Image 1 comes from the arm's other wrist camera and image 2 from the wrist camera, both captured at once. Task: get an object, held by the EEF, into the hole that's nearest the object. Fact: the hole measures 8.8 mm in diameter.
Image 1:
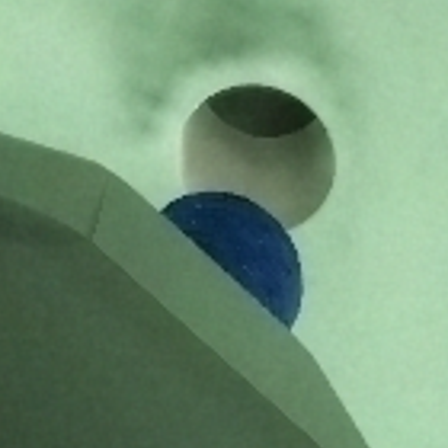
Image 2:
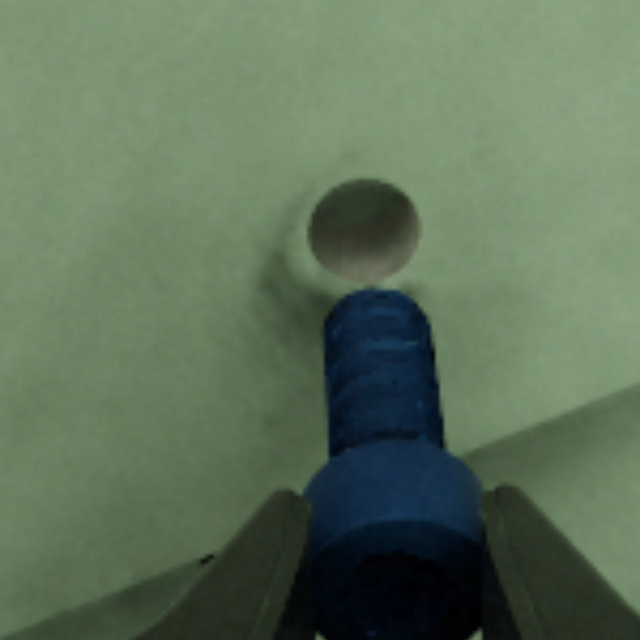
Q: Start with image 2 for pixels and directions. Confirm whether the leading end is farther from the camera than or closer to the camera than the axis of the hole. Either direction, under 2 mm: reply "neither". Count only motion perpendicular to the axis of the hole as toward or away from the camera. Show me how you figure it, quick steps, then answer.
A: Image 2: leading end at (377, 332), hole at (364, 232)
Image 1: leading end at (218, 274), hole at (255, 161)
Let g be the gap along the axis, d the offset away from image 2's camera, and s the offset to the right in image 2
s ≈ -0.3 mm
In image 2 it looks 7.4 mm out along the axis: 0.38 g + 0.93 d = 7.4
In image 1 it looks 5.5 mm out along the axis: 0.41 g - 0.51 d + 0.76 s = 5.5
Solving: g = 15.8 mm, d = 1.5 mm
Final answer: neither

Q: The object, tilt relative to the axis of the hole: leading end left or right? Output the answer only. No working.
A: right

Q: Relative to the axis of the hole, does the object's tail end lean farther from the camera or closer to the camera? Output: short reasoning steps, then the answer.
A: Leading end at (377, 332)
20 mm back along its center line: (392, 510)
If it were straight, that would be at (398, 459)
The difference has a component of 52.9 px farther from the camera
At about 13.39 px/mm, that's 52.9 / 13.39 = 4.0 mm
Its tail end leans asin(4.0 / 20) = 12° that way, so its leading end points closer to the camera
Final answer: farther

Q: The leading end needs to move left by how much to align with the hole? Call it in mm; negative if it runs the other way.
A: -0.3
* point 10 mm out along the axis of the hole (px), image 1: (245, 243)
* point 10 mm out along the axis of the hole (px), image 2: (373, 281)
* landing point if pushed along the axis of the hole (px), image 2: (363, 250)
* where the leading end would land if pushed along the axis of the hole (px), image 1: (237, 139)

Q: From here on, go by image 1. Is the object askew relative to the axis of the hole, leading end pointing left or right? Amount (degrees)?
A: 8 degrees right

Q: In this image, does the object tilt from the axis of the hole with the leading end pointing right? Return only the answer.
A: yes
